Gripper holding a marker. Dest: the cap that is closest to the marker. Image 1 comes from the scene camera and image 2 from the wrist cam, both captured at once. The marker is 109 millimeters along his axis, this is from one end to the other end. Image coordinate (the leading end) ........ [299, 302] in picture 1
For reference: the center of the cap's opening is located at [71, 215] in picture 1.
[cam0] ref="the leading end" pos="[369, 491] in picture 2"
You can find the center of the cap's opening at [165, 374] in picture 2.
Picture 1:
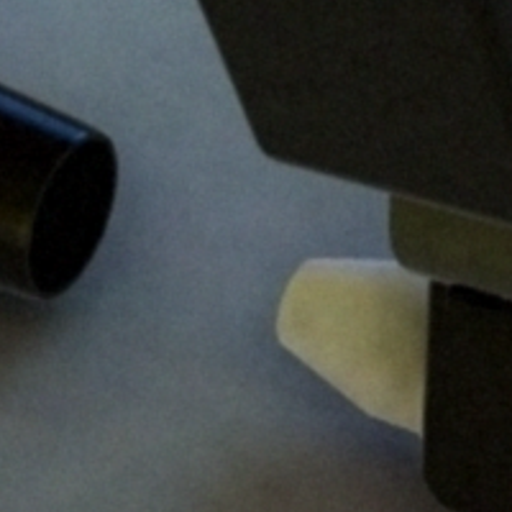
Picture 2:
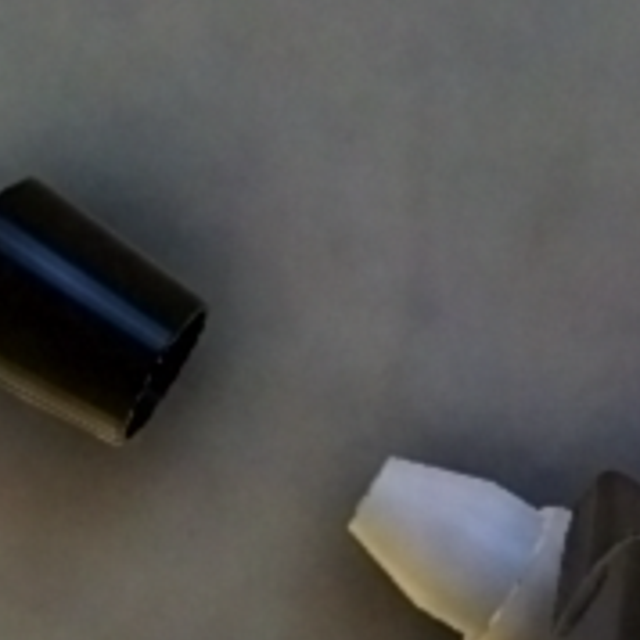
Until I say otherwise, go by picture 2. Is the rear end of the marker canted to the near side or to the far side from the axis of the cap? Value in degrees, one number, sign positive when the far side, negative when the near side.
0
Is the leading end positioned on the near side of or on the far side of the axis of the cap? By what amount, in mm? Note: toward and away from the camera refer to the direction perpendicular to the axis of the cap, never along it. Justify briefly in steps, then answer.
Picture 2: leading end at [369, 491], cap at [165, 374]
Picture 1: leading end at [299, 302], cap at [71, 215]
Let g be the gap along the axis, d the offset away from picture 2's camera, and s the offset downward in picture 2
s ≈ -0.7 mm
In picture 2 it looks 23.2 mm out along the axis: 0.99 g + 0.15 d = 23.2
In picture 1 it looks 0.0 mm across the axis (down is positive): 0.97 d + 0.24 s = 0.0
Solving: g = 23.4 mm, d = 0.2 mm
So: 0.2 mm to the far side
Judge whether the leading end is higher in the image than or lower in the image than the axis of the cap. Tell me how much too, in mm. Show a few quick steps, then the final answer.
Leading end at [369, 491], cap at [165, 374]
Gap along the axis ≈ 23.4 mm
Pushed straight in, it lands at [169, 368]
Its miss has a component of 7.3 px toward the top of the picture
Scale that way ≈ 10.37 px/mm
Offset = 7.3 / 10.37 = 0.7 mm
So: 0.7 mm higher
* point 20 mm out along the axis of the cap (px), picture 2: [336, 479]
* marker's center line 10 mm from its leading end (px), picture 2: [454, 543]
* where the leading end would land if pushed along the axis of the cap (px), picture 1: [74, 217]
